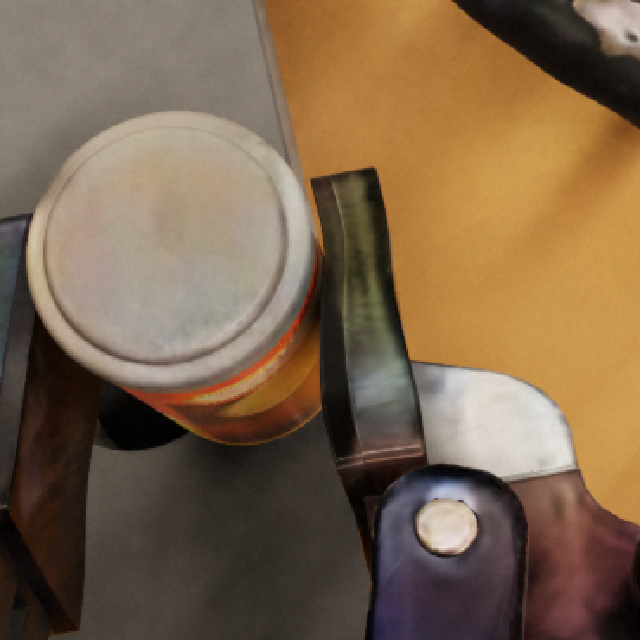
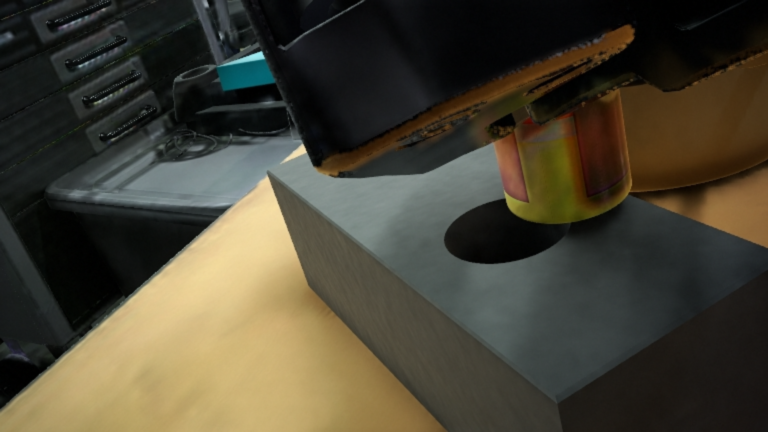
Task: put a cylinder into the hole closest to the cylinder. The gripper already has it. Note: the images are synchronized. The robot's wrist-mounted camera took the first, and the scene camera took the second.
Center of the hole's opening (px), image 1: (134, 346)
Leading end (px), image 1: (245, 342)
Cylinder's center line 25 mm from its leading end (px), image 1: (211, 300)
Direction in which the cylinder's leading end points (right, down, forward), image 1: [0.12, 0.31, 0.94]
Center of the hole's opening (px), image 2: (506, 228)
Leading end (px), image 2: (568, 194)
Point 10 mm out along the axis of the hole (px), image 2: (497, 187)
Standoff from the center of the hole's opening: 2.5 mm
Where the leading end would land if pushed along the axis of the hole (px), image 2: (569, 203)
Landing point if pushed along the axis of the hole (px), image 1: (248, 345)
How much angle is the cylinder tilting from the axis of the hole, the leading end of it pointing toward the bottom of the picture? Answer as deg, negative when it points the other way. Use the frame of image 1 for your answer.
0.8
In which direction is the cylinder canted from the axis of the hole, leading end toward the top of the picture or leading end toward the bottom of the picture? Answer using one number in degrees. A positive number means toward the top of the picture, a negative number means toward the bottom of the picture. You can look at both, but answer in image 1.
-0.8
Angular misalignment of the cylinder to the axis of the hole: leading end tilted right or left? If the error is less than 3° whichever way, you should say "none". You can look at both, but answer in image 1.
none
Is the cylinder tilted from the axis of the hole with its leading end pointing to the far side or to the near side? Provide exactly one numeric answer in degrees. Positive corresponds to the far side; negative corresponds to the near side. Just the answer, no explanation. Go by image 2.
-0.5
